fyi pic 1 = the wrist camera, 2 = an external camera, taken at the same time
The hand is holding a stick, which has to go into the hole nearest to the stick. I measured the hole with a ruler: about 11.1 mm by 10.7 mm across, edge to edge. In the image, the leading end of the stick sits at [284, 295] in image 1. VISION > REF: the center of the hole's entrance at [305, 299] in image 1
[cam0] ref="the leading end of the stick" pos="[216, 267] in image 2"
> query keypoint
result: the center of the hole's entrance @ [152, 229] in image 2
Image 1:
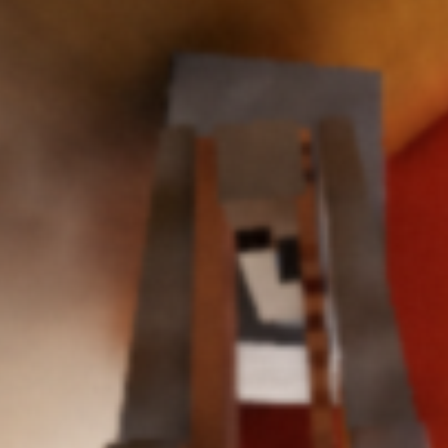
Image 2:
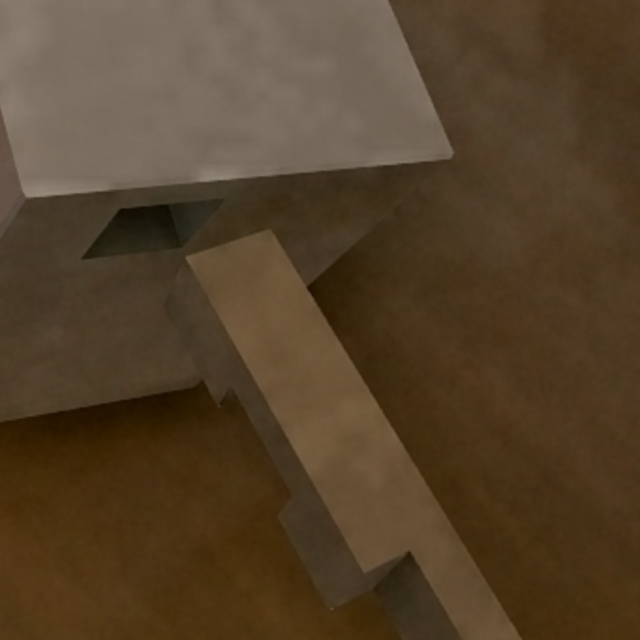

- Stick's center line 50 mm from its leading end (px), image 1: [270, 220]
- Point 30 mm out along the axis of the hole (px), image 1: [327, 236]
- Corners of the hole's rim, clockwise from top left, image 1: [277, 272], [334, 275], [333, 328], [275, 325]
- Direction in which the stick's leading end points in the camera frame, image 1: [-0.02, 0.30, 0.95]
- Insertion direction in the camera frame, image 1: [-0.15, 0.44, 0.89]
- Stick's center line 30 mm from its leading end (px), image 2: [386, 562]
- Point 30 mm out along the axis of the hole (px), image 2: [251, 548]
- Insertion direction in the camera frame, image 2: [-0.29, -0.85, 0.44]
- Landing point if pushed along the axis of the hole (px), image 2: [200, 218]
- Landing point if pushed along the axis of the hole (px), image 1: [281, 305]
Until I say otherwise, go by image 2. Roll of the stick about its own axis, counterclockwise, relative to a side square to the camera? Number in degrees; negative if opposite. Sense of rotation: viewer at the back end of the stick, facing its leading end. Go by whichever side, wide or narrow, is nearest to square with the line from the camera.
-29
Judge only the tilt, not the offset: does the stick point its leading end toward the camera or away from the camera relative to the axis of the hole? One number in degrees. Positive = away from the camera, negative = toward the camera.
+4
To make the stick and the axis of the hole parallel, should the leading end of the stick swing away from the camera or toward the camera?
Toward
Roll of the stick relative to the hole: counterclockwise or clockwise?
Counterclockwise
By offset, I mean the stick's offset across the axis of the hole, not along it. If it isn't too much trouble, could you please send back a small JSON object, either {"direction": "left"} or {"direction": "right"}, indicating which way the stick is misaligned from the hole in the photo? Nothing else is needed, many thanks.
{"direction": "right"}
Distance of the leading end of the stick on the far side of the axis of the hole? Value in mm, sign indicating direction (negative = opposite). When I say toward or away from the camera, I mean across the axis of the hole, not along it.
+1.1
